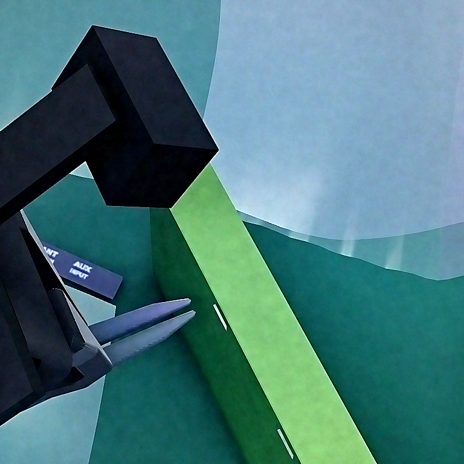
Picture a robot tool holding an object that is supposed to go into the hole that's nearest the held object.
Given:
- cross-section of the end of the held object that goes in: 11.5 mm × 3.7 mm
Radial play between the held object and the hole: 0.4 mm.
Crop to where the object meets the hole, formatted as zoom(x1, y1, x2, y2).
zoom(50, 220, 250, 420)
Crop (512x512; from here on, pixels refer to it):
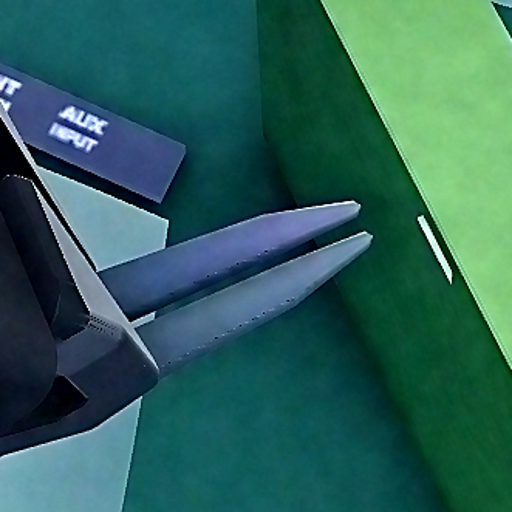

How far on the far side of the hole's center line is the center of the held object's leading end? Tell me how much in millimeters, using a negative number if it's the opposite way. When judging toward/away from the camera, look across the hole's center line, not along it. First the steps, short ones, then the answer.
Leading end at (368, 220), hole at (434, 244)
Gap along the axis ≈ 8.0 mm
Pushed straight in, it lands at (415, 200)
Its miss has a component of 0.6 px to the far side
Scale that way ≈ 1.39 px/mm
Offset = 0.6 / 1.39 = 0.4 mm
Answer: 0.4

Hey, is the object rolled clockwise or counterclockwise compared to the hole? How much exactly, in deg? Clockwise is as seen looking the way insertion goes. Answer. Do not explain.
1 deg clockwise

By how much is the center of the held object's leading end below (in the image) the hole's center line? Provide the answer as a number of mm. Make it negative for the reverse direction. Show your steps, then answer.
Leading end at (368, 220), hole at (434, 244)
Gap along the axis ≈ 8.0 mm
Pushed straight in, it lands at (415, 200)
Its miss has a component of 47.6 px toward the top of the picture
Scale that way ≈ 6.61 px/mm
Offset = 47.6 / 6.61 = 7.2 mm
Answer: -7.2

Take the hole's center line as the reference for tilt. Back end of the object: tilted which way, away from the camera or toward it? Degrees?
Away from the camera, 3°
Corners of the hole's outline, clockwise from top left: (417, 205), (452, 272), (451, 284), (416, 217)
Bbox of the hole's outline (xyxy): [416, 205, 452, 284]
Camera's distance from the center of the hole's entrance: 38.0 cm
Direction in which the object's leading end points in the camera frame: [0.90, -0.39, 0.20]
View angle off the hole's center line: 78 deg
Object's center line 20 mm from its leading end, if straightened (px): (245, 269)
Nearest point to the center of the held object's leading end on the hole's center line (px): (386, 264)
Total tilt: 4 deg
